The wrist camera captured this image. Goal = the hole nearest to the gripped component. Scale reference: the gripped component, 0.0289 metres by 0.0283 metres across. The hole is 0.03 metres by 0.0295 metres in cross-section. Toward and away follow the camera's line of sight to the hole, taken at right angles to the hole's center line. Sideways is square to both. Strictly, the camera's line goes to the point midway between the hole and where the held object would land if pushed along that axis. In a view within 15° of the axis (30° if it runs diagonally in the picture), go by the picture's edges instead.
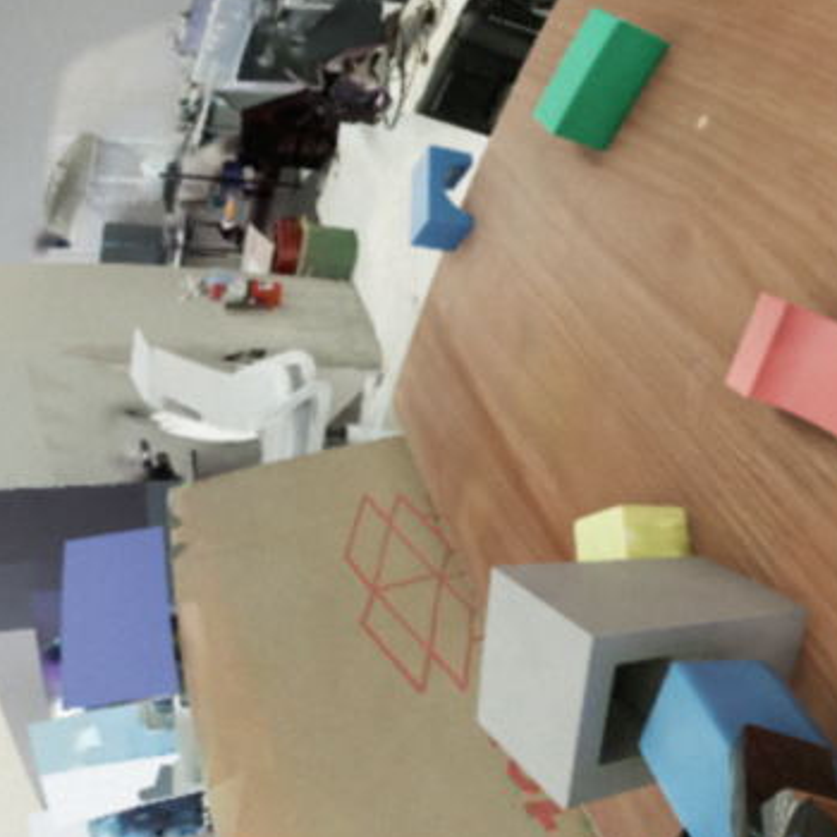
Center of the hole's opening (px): [651, 707]
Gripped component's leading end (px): [701, 700]
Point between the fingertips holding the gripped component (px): [748, 793]
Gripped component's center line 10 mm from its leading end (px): [719, 727]
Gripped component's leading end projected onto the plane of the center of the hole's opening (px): [672, 681]
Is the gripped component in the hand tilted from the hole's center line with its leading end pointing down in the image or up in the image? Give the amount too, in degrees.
18 degrees up
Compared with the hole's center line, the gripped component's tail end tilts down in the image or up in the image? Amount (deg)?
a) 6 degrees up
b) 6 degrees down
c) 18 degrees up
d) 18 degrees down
d
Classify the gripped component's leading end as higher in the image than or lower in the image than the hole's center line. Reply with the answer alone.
Higher
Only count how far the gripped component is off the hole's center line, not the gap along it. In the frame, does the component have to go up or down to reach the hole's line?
It has to go down in the frame.
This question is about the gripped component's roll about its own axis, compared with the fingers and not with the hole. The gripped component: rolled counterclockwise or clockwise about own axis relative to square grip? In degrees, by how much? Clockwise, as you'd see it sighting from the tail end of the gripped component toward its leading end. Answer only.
2 degrees counterclockwise
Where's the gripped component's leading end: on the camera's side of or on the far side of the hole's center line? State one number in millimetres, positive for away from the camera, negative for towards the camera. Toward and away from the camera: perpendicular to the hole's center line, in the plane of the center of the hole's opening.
1
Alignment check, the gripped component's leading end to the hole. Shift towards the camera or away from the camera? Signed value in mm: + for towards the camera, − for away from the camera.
1
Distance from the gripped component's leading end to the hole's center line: 9 mm
